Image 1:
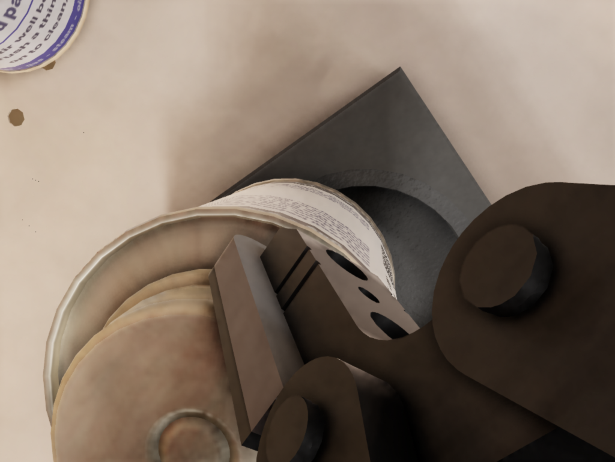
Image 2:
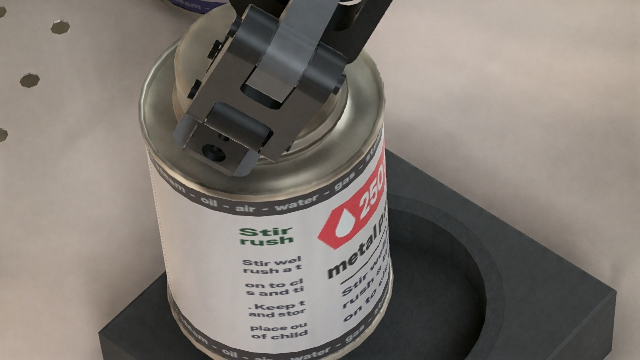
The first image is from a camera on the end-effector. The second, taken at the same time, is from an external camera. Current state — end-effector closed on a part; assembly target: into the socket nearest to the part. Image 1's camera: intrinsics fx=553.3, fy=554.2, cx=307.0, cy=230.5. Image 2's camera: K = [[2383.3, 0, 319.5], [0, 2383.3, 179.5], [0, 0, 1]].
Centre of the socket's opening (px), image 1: (363, 294)
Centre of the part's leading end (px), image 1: (288, 283)
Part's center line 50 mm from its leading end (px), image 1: (257, 338)
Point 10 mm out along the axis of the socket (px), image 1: (363, 303)
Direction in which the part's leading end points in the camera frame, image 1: [0.11, -0.15, 0.98]
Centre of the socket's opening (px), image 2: (364, 301)
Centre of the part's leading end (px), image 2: (280, 281)
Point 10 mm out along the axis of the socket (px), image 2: (363, 280)
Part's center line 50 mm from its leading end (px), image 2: (268, 171)
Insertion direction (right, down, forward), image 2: [0.04, 0.63, 0.77]
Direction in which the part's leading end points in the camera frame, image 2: [0.05, 0.64, 0.77]
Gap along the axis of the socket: 11 mm
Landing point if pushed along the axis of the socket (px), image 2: (282, 304)
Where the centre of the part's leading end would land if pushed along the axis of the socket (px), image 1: (293, 275)
